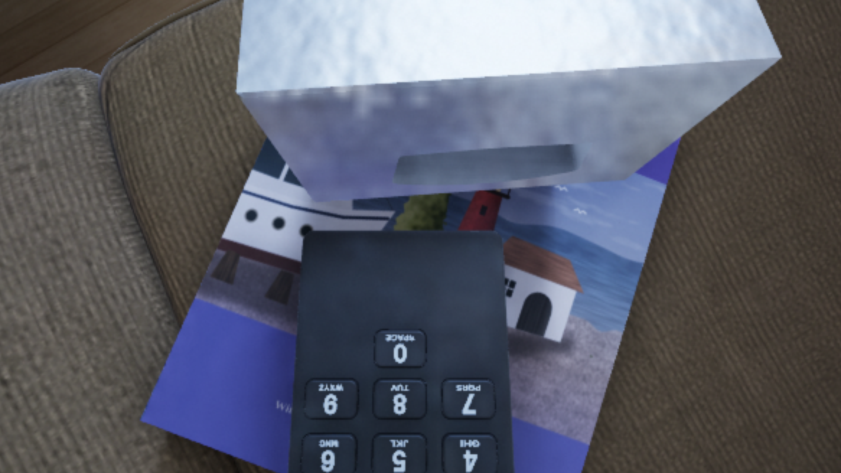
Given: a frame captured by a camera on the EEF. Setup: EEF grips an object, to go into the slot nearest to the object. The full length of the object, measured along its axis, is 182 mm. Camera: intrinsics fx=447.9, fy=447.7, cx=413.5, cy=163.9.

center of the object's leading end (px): (403, 232)
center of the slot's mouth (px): (489, 167)
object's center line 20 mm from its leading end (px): (403, 321)
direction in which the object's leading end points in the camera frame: [0.00, -0.96, 0.27]
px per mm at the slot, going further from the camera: 1.4
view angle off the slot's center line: 70°
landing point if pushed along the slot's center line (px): (400, 175)

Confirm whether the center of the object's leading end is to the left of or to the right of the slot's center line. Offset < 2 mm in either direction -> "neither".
left

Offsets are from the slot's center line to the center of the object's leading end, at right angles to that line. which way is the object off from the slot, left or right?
left

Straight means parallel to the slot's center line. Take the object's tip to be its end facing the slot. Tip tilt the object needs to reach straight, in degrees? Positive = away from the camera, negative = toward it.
+5°

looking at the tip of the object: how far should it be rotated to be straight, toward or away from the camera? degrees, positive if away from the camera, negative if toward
+5°

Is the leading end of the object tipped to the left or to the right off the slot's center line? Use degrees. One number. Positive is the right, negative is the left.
+5

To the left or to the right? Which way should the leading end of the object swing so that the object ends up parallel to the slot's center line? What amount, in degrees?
5° left
